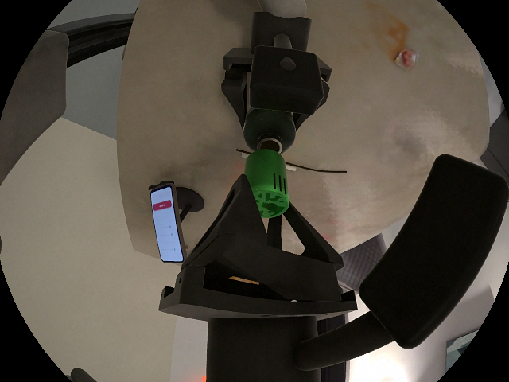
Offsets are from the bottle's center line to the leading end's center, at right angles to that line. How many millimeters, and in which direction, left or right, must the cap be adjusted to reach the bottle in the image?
4.5 mm, right
